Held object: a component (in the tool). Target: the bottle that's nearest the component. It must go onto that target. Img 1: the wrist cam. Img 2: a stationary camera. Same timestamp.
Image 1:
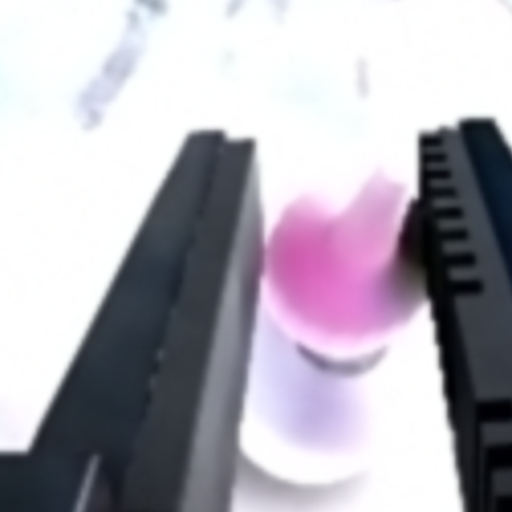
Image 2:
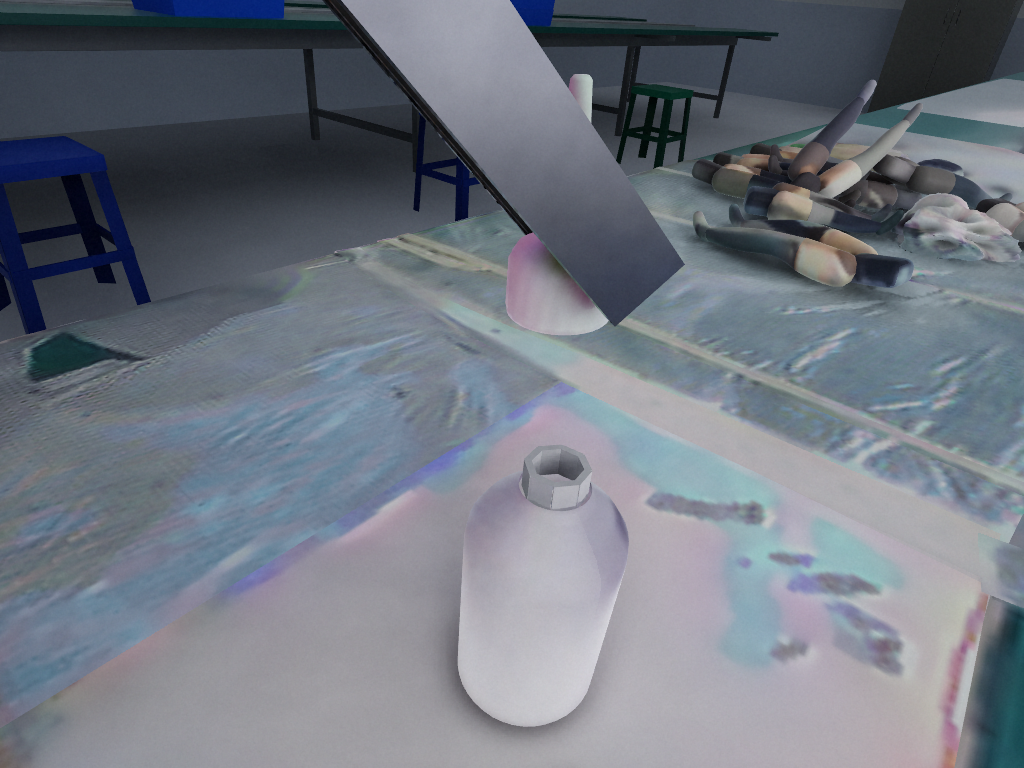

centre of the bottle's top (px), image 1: (342,318)
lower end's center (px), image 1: (341,277)
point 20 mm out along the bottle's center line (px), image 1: (344,275)
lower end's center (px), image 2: (557,313)
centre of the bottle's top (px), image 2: (557,464)
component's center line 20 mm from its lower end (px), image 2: (569,190)
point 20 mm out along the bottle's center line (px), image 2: (570,372)
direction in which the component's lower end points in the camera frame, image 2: [-0.04, 0.79, 0.62]
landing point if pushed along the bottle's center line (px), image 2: (539,465)
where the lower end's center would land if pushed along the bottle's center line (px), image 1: (340,344)
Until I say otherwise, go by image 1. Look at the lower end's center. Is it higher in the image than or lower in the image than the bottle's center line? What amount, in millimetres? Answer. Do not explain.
lower, 3.5 mm
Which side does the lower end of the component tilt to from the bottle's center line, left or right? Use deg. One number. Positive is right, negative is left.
-6
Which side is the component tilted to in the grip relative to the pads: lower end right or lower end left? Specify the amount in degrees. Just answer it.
left, 7 degrees
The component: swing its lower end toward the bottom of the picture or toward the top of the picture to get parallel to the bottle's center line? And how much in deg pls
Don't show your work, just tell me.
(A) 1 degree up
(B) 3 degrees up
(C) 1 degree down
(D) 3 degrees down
D
